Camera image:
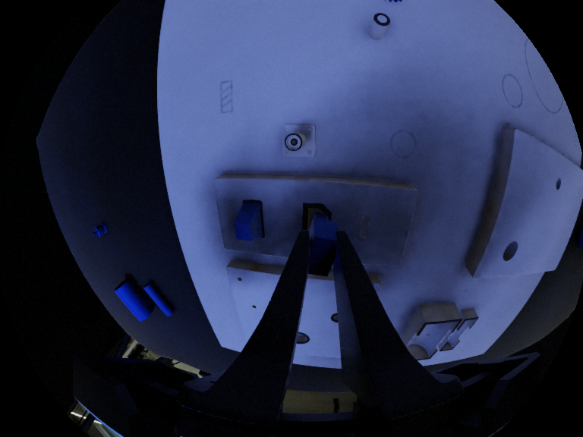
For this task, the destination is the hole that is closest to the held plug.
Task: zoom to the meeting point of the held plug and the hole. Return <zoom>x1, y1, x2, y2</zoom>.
<zoom>250, 190, 350, 290</zoom>
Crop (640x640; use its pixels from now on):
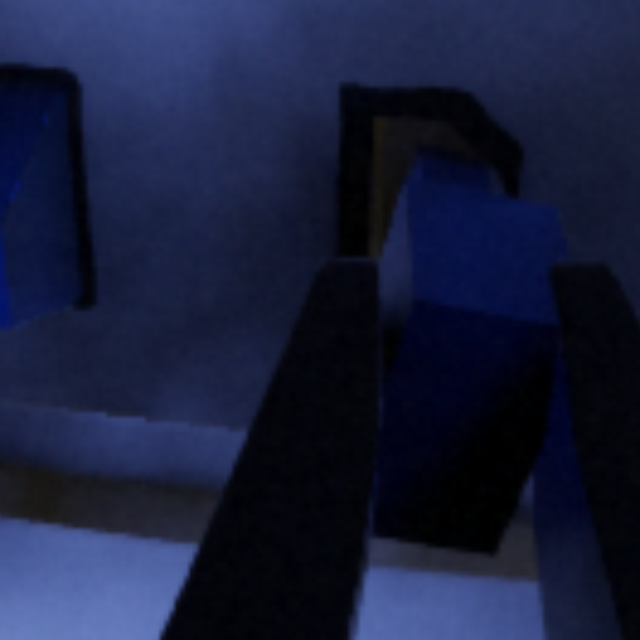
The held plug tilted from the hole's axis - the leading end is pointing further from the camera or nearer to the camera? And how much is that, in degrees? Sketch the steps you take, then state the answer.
Leading end at (436, 236)
20 mm back along its center line: (452, 379)
If it were straight, that would be at (415, 361)
The difference has a component of 12.6 px further from the camera
At about 11.54 px/mm, that's 12.6 / 11.54 = 1.1 mm
Its rear end leans asin(1.1 / 20) = 3° that way, so its leading end points nearer to the camera
So: Nearer, 3°
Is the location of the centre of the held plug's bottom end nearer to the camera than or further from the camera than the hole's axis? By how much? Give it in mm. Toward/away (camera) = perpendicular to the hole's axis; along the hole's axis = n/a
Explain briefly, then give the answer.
Leading end at (436, 236), hole at (422, 219)
Gap along the axis ≈ 2.7 mm
Pushed straight in, it lands at (439, 222)
Its miss has a component of 0.1 px further from the camera
Scale that way ≈ 10.22 px/mm
Offset = 0.1 / 10.22 = 0.0 mm
So: 0.0 mm
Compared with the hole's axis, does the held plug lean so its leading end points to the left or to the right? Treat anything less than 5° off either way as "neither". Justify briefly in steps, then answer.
Leading end at (436, 236)
20 mm back along its center line: (452, 379)
If it were straight, that would be at (415, 361)
The difference has a component of 40.1 px to the right
At about 13.73 px/mm, that's 40.1 / 13.73 = 2.9 mm
Its rear end leans asin(2.9 / 20) = 8° that way, so its leading end points to the left
So: Left
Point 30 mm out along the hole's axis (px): (382, 414)
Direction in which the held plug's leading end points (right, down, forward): [0.05, -0.49, 0.87]
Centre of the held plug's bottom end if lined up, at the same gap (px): (419, 233)
